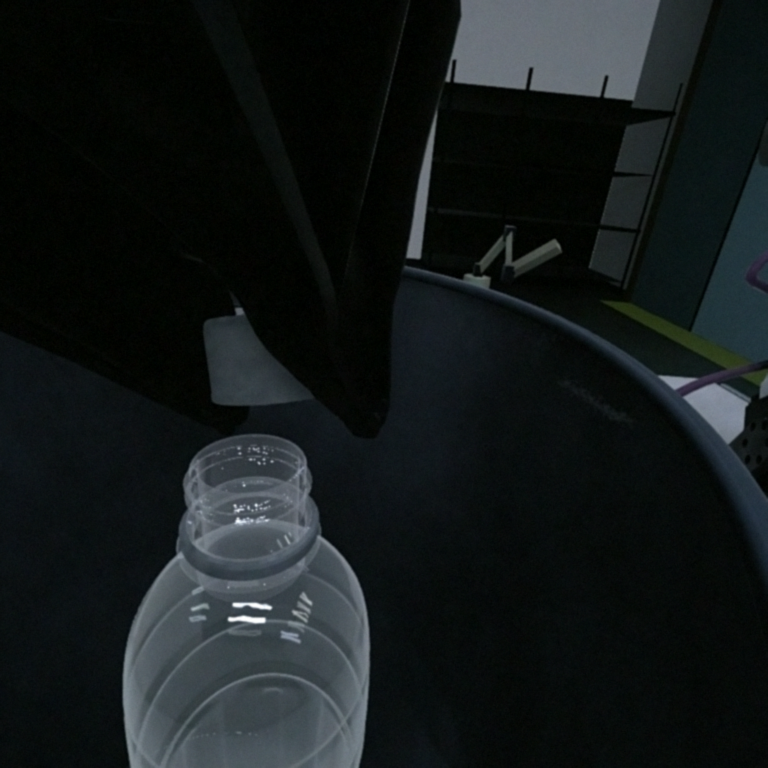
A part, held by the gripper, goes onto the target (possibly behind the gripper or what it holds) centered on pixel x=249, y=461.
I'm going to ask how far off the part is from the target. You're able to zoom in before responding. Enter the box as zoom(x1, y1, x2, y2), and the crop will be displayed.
zoom(90, 250, 440, 600)
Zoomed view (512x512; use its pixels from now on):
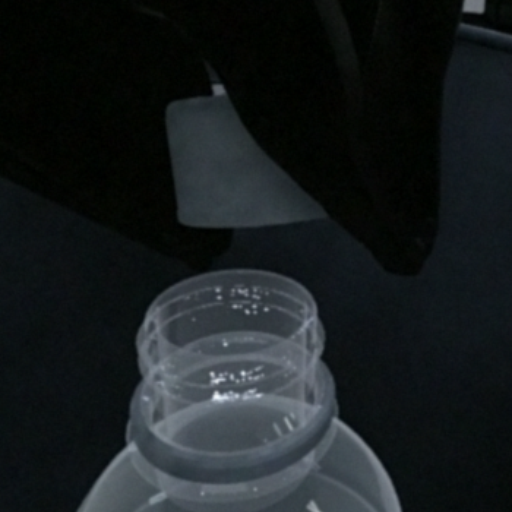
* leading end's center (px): [290, 204]
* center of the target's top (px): [233, 309]
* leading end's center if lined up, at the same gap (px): [229, 212]
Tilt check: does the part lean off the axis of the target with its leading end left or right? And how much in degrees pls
right, 6°
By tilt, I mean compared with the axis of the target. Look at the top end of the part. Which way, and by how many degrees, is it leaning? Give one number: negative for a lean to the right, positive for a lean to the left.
+6°
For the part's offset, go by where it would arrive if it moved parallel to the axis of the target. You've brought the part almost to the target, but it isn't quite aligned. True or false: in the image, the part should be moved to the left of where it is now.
True
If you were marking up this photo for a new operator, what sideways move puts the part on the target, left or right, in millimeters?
Left, 8.4 mm
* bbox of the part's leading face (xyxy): [178, 187, 395, 228]
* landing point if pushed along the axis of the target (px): [290, 298]
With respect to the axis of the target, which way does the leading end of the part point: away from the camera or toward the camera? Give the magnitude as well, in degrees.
toward, 17°
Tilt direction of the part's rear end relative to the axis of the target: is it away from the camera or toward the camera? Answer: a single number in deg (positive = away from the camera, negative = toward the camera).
17
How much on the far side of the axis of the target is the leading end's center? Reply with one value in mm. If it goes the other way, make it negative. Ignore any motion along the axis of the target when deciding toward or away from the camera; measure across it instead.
2.0
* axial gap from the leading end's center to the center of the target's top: 16.3 mm
